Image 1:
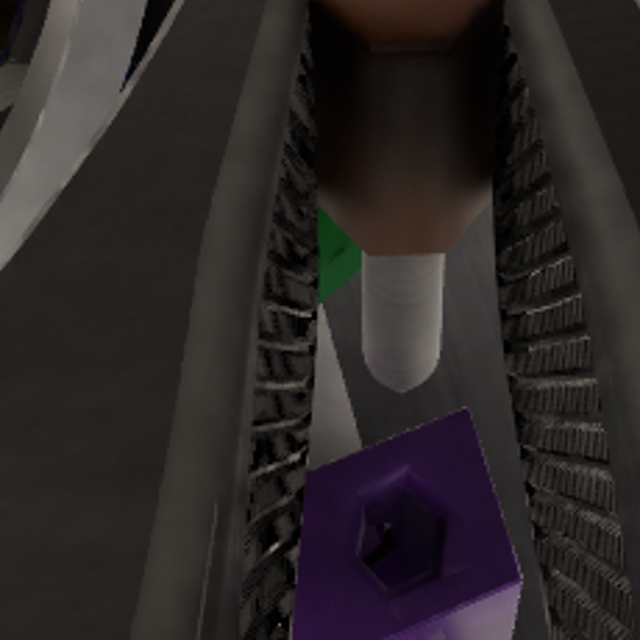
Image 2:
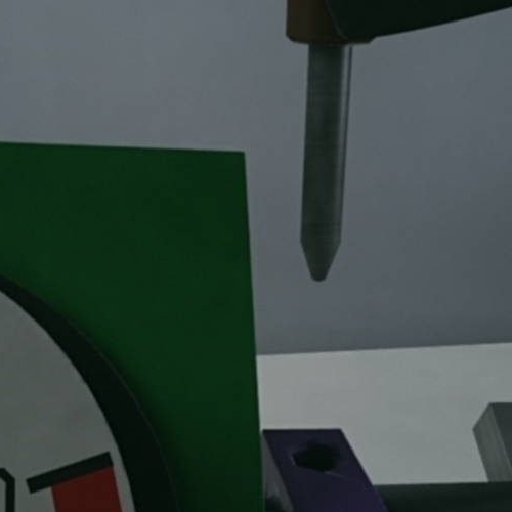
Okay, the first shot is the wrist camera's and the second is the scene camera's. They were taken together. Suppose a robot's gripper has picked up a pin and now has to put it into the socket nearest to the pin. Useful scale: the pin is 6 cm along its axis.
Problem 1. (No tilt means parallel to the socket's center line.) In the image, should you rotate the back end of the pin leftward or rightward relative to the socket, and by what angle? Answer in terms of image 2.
Rightward, 4°
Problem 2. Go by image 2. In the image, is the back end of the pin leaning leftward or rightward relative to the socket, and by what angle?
Leftward, 4°
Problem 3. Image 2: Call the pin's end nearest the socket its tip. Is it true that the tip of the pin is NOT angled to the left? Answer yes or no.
yes
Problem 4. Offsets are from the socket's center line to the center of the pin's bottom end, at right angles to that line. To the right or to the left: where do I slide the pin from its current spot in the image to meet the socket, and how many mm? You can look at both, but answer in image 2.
To the right, 3 mm
